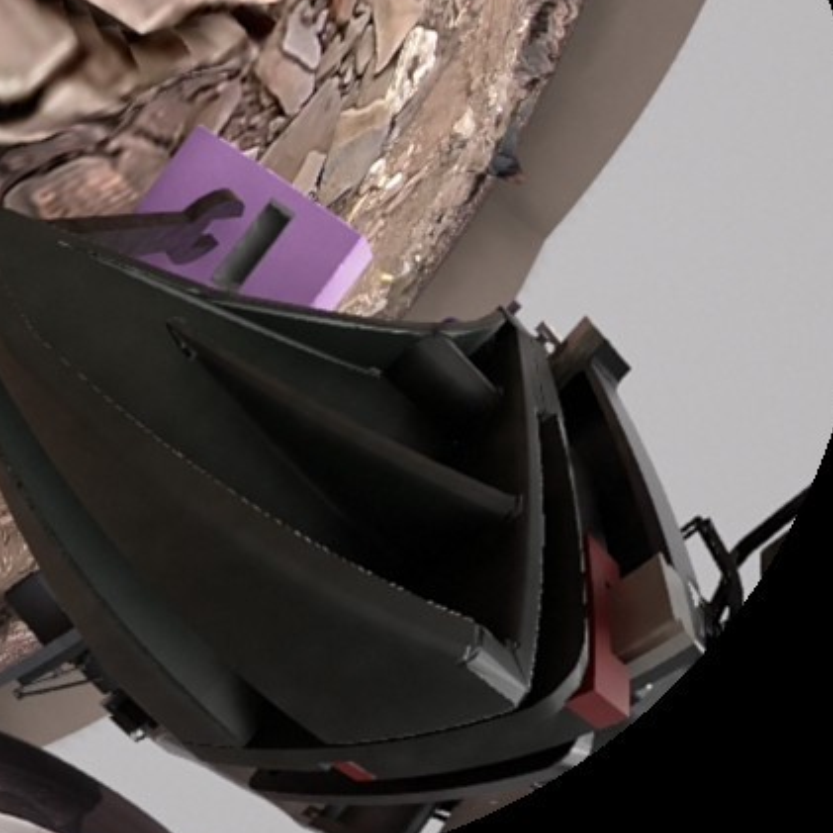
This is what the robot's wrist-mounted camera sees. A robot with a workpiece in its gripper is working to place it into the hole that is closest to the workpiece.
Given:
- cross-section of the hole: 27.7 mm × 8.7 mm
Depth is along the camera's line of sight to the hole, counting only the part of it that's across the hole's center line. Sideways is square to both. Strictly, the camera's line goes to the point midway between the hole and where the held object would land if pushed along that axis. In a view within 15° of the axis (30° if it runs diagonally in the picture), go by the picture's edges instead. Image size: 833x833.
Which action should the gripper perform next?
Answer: Tilt the workpiece's tail end 19.2° up in the image, pivoting on its leading end. Turn it 11.1° counterclockwise, as seen from its tail end. Shift the workpiece 1.7 mm down in the image and 3.6 mm towards the camera. Then push it straight in.
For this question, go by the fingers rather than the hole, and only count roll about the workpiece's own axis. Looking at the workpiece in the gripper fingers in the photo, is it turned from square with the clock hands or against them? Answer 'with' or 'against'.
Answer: with
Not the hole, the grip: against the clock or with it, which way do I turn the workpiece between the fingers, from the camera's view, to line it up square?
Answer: against
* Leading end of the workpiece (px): (225, 225)
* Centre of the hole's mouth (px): (251, 247)
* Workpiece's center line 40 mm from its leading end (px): (115, 237)
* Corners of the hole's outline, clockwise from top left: (269, 201), (291, 218), (234, 293), (213, 276)
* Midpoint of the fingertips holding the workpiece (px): (1, 239)
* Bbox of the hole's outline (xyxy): [213, 201, 291, 293]
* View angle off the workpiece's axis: 32.7°
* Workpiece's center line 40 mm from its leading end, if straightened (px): (146, 177)
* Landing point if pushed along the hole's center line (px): (245, 237)
